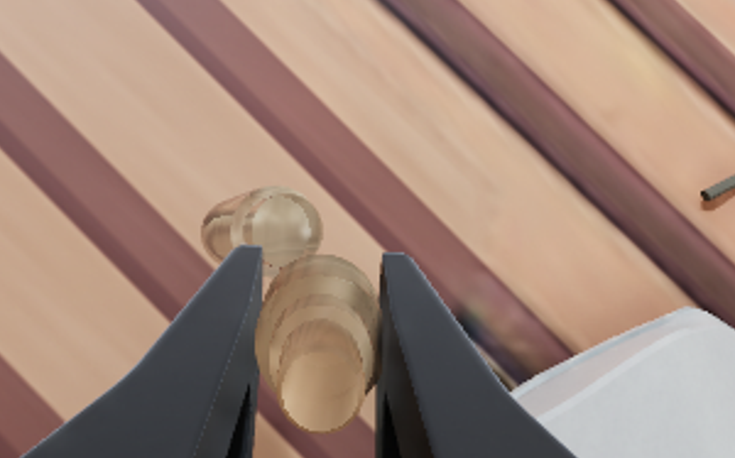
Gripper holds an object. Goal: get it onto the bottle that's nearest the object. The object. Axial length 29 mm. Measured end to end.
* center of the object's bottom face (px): (321, 314)
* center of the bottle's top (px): (287, 230)
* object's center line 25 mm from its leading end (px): (320, 377)
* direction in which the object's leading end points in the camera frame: [0.03, 0.11, 0.99]
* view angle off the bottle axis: 9°
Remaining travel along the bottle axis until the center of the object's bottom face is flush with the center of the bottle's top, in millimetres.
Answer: Unclear when looking along the axis: roughly 14 to 29 mm. A look from the side would settle it.
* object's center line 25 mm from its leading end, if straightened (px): (373, 334)
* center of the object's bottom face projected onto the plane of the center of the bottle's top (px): (288, 301)
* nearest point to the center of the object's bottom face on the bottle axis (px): (319, 229)
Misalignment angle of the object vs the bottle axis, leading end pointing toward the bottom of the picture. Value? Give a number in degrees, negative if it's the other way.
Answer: -9
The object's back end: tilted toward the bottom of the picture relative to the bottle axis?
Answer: yes
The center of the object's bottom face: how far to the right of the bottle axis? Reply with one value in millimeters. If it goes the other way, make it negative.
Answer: 0
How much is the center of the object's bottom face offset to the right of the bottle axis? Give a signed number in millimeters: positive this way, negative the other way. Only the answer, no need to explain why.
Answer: 0
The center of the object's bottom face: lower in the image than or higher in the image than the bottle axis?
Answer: lower
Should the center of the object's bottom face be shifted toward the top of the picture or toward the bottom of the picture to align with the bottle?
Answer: up
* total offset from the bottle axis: 10 mm
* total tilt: 14°
